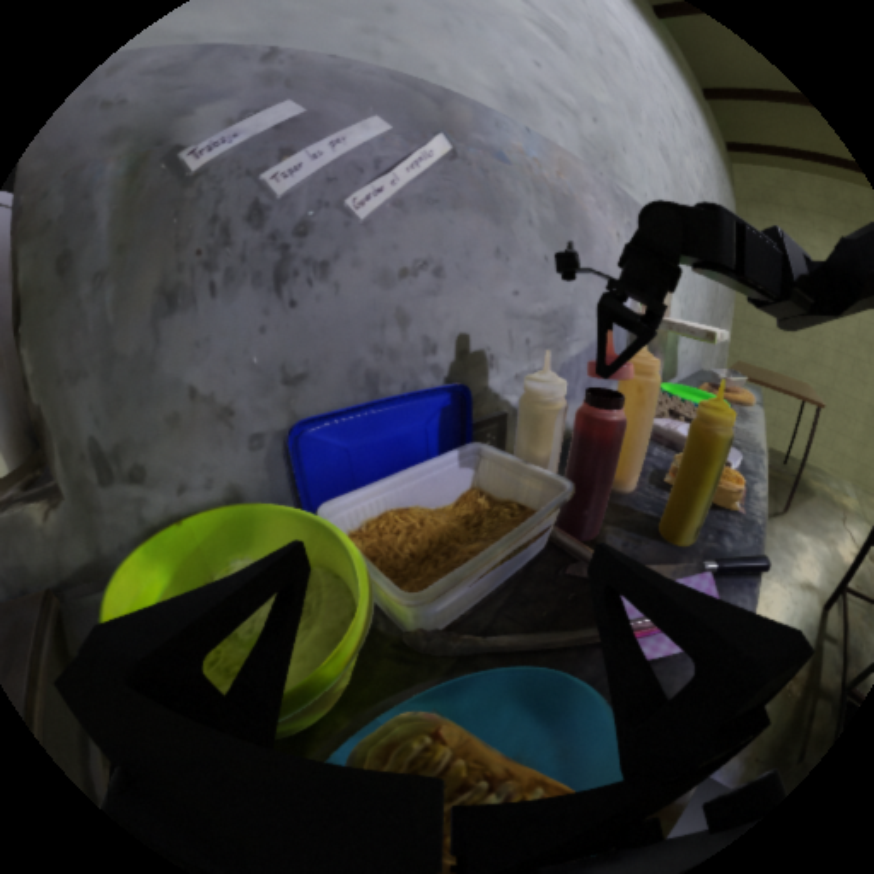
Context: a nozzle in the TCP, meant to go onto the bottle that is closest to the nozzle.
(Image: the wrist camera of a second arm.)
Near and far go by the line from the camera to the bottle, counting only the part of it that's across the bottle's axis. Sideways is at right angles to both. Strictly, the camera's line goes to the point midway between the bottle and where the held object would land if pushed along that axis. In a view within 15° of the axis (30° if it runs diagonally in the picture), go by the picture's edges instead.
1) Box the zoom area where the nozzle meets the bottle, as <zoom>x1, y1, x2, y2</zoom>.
<zoom>530, 280, 710, 460</zoom>
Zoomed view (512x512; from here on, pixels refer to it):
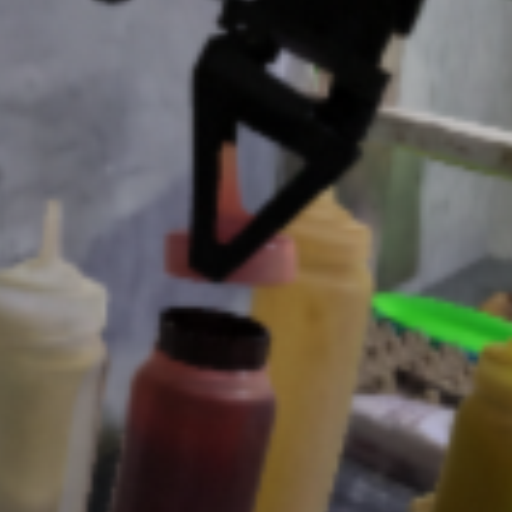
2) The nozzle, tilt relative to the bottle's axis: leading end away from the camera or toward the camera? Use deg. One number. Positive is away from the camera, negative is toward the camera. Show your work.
If it were straight, the nozzle would be seen about 79° from end-on
It's seen about 81° from end-on
Its top leans 81 - 79 = 2° away from the camera, so its leading end points toward the camera
So: -2
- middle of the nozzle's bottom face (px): (229, 276)
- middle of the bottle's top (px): (214, 322)
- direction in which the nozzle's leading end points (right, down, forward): [0.08, 0.95, 0.31]
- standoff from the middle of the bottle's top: 21.4 mm
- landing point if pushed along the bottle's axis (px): (222, 326)
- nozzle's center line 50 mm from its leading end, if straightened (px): (243, 154)
